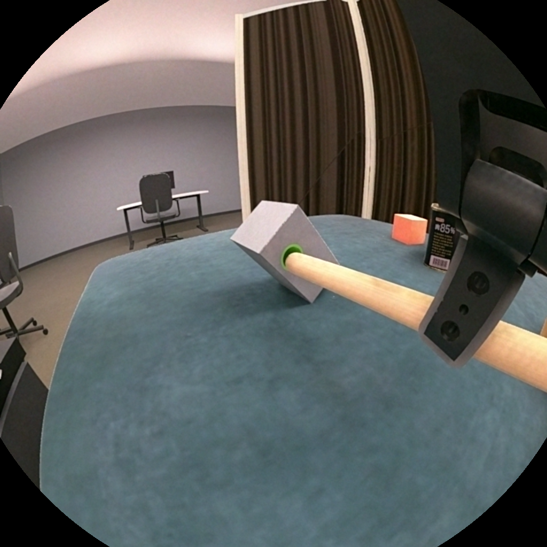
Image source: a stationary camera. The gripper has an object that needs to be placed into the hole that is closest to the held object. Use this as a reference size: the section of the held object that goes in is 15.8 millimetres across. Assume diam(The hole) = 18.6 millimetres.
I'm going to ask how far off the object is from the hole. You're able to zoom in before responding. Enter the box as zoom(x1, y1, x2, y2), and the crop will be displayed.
zoom(230, 200, 350, 320)
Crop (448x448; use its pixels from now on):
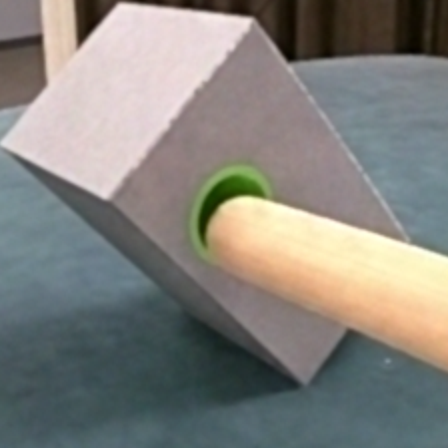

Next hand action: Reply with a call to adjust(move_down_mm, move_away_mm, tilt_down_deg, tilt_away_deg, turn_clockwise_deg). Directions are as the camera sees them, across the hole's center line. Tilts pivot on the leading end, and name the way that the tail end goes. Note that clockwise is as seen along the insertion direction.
adjust(-2.8, 4.3, 3, 10, 0)
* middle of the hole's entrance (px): (233, 216)
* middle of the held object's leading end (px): (233, 232)
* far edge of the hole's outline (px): (262, 230)
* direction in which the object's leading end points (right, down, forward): [-0.43, -0.22, 0.87]
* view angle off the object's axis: 33°
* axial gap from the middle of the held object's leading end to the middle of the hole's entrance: 7 mm
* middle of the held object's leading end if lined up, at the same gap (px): (253, 225)
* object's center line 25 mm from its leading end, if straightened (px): (318, 272)
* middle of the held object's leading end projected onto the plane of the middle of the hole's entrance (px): (213, 222)
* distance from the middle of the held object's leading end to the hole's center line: 5 mm
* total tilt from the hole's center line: 10°
